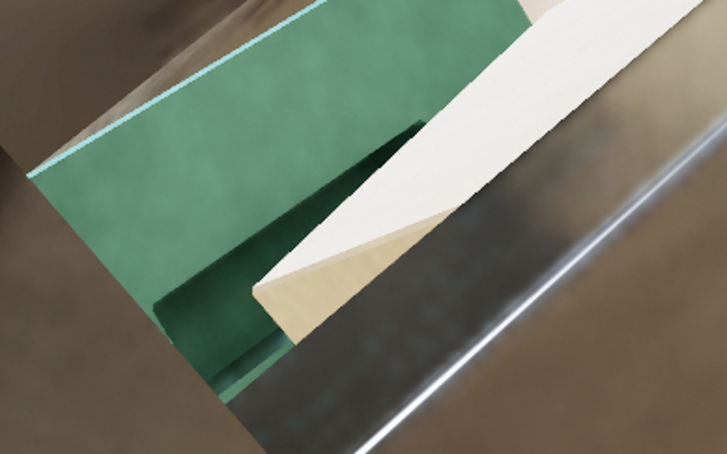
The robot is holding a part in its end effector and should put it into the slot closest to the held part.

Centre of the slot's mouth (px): [322, 250]
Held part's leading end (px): [441, 186]
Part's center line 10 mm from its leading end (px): [477, 170]
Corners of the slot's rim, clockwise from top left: [149, 306], [422, 117], [473, 202], [209, 402]
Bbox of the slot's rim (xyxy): [149, 117, 473, 402]
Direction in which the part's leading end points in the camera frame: [-0.34, 0.18, 0.92]
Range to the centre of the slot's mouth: 25.9 cm
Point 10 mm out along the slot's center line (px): [364, 233]
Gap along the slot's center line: 32.9 mm
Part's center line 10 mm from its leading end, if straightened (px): [492, 163]
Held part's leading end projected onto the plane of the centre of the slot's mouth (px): [296, 249]
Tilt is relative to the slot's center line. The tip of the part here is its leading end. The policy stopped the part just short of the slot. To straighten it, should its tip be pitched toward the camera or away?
Its tip should be pitched toward the camera.
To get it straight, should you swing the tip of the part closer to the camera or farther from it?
closer
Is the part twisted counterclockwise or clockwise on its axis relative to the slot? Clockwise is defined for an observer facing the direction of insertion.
Counterclockwise
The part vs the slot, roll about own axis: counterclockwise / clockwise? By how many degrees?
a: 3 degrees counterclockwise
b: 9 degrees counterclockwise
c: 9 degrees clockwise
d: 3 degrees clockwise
b
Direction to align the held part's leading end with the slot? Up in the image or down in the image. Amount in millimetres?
Down, 1.6 mm
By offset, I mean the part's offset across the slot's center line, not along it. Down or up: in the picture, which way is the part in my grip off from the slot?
up
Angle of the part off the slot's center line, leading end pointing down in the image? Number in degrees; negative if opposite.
0
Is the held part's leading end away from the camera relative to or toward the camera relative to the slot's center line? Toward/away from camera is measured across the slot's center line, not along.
Toward
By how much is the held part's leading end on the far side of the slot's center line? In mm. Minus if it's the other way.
-4.2
